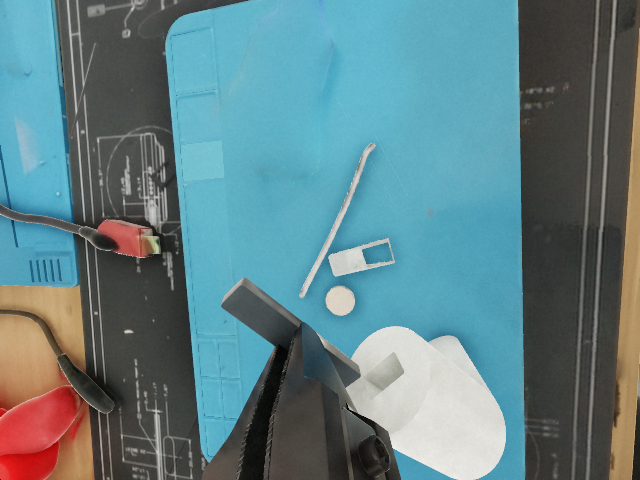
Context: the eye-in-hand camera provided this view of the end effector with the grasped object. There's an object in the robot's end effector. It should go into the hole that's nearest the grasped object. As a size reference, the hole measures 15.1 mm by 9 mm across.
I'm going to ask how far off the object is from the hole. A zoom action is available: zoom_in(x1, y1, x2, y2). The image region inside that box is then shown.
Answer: zoom_in(270, 280, 470, 480)
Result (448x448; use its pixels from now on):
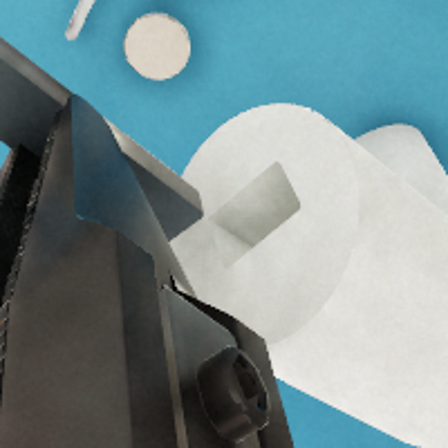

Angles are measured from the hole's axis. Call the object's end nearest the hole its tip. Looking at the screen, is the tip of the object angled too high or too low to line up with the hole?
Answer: Too low

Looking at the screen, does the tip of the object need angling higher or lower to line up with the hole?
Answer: Higher

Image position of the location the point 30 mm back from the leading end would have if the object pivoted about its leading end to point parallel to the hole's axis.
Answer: (23, 130)

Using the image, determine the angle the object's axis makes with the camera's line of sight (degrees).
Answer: 50.9°

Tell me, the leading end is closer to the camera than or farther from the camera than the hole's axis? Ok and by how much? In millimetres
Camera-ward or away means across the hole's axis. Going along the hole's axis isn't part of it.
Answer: Farther, 4.7 mm

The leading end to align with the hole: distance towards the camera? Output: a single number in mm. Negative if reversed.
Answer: 4.7

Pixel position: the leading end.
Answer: (178, 223)

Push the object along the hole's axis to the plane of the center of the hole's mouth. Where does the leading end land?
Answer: (211, 242)

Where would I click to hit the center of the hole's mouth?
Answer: (252, 213)

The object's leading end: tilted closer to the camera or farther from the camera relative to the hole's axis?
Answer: Closer

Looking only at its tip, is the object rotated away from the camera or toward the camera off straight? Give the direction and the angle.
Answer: Toward the camera, 2.9°

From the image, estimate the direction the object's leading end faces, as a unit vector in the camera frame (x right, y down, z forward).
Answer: [0.69, 0.64, 0.33]

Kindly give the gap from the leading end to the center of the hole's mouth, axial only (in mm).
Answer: 7.4 mm

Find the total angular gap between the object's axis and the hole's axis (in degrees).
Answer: 5.2°
